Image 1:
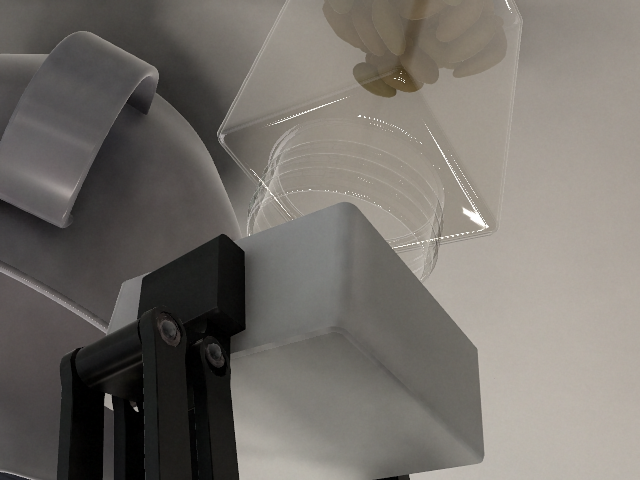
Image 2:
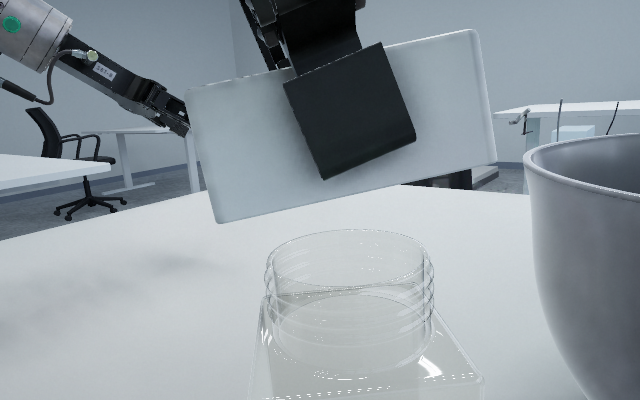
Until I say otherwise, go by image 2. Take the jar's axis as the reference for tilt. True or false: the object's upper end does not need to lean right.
false
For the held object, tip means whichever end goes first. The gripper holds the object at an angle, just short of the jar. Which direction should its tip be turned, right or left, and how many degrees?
Left, 8.5 degrees
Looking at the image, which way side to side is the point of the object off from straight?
Right
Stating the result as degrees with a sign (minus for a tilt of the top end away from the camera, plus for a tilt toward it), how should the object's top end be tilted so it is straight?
+4.2°
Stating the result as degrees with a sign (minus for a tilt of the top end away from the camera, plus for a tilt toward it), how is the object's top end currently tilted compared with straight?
-4.2°
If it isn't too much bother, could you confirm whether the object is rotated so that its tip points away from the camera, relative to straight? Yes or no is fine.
No
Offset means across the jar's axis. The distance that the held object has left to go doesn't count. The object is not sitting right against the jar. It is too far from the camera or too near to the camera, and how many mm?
Too near to the camera, by 4.4 mm.
